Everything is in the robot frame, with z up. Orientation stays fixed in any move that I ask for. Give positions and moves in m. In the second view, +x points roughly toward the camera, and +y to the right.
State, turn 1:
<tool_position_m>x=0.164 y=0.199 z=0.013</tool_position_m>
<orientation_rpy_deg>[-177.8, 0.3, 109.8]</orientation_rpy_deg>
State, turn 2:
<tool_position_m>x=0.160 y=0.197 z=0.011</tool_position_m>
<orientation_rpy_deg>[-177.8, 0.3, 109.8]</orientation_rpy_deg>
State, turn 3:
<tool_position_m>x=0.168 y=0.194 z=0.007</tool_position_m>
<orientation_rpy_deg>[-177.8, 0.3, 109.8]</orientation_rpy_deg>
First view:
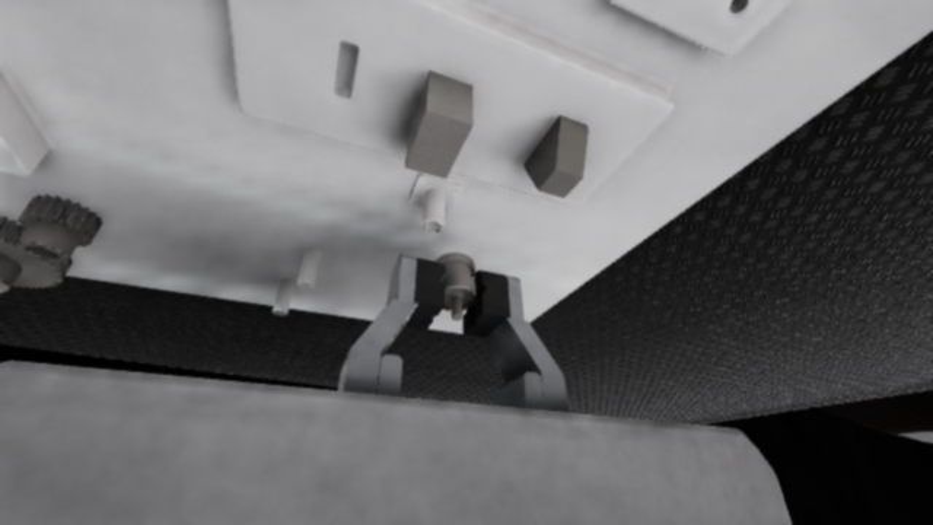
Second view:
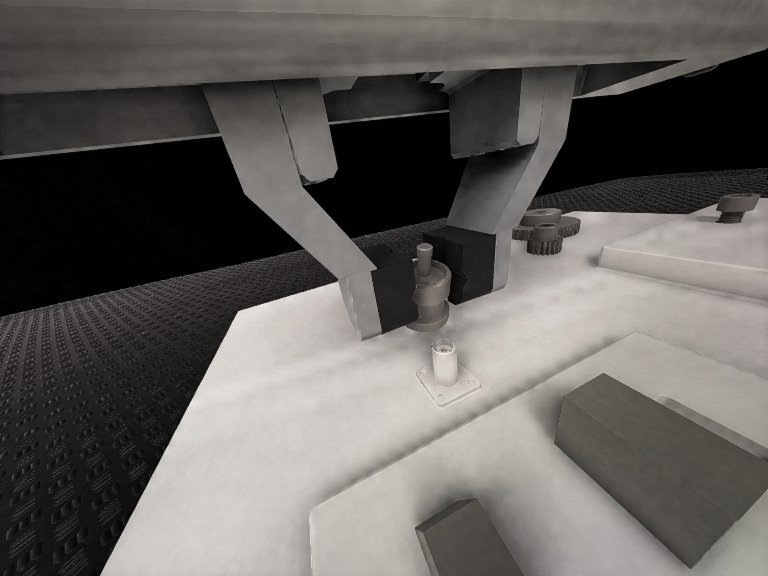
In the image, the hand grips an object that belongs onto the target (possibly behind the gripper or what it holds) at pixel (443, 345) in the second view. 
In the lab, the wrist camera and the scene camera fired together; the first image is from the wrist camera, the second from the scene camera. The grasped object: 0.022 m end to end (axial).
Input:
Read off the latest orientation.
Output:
[-177.8, 0.3, 109.8]
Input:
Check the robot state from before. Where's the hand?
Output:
x=0.168 y=0.194 z=0.007
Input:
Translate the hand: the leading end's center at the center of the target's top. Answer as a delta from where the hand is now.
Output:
x=-0.005 y=0.006 z=-0.017
